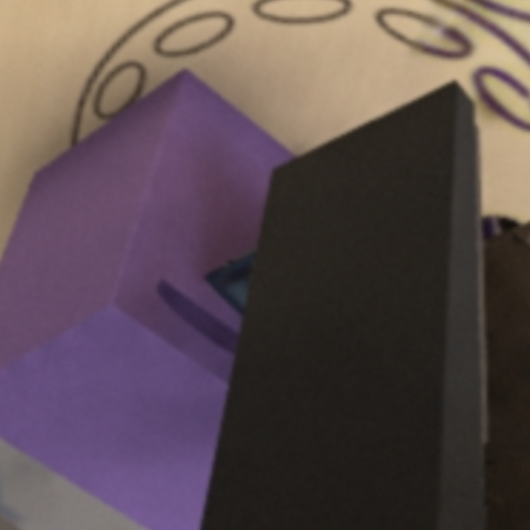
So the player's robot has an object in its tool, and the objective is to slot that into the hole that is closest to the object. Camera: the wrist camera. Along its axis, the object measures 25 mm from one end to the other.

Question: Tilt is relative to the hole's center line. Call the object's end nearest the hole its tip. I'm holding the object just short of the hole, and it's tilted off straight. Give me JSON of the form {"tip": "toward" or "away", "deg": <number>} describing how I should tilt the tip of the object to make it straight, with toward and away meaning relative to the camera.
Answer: {"tip": "away", "deg": 13}
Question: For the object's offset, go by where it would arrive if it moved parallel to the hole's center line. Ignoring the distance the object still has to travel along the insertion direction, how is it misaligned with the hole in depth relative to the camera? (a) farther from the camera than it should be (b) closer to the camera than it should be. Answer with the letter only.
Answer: a
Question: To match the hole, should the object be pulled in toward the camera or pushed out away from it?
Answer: Pulled in
